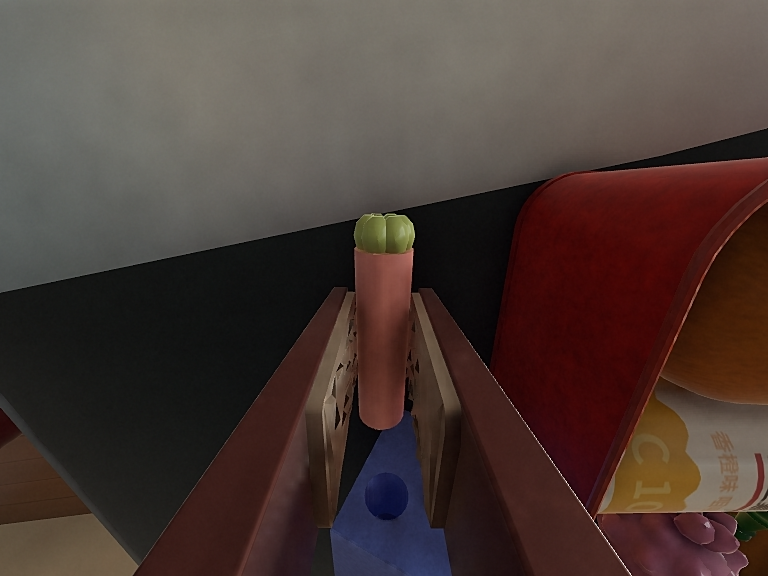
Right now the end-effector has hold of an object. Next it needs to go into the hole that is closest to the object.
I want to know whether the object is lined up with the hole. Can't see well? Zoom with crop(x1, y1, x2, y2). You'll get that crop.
crop(270, 236, 610, 576)
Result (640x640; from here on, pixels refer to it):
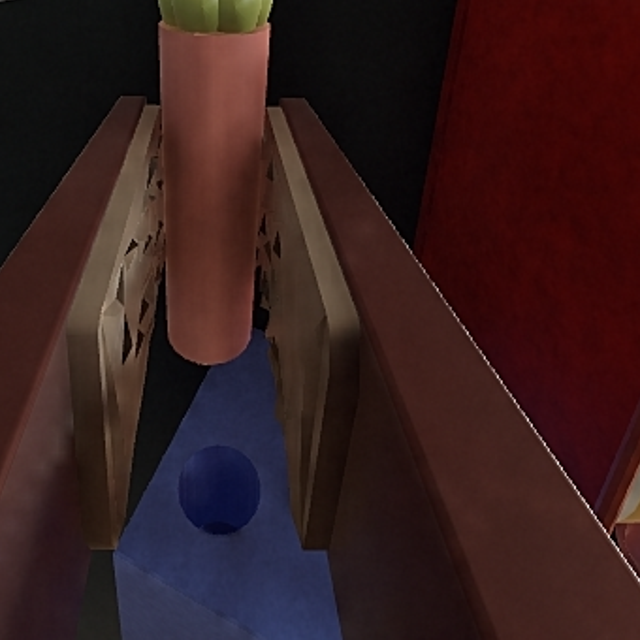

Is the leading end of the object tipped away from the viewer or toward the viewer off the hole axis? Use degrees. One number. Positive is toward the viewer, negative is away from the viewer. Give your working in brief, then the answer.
If it were straight, the object would be seen about 44° from end-on
It's seen about 44° from end-on
Its tail end leans 44 - 44 = 0°
Answer: 0

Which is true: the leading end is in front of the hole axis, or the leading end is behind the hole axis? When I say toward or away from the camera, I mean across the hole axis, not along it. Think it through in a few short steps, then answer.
Leading end at (209, 336), hole at (219, 486)
Gap along the axis ≈ 31.0 mm
Pushed straight in, it lands at (209, 474)
Its miss has a component of 11.7 px away from the viewer
Scale that way ≈ 6.25 px/mm
Offset = 11.7 / 6.25 = 1.9 mm
Answer: behind

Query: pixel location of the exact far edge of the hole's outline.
(219, 444)

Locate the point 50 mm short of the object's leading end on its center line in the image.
(215, 6)

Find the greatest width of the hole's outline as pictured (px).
90 px

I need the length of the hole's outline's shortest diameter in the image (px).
82 px

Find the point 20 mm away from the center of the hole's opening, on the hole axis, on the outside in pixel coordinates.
(220, 401)

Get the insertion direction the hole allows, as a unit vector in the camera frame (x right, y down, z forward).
[0.00, 0.94, 0.35]

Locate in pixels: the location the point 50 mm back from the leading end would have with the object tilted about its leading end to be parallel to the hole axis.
(209, 6)
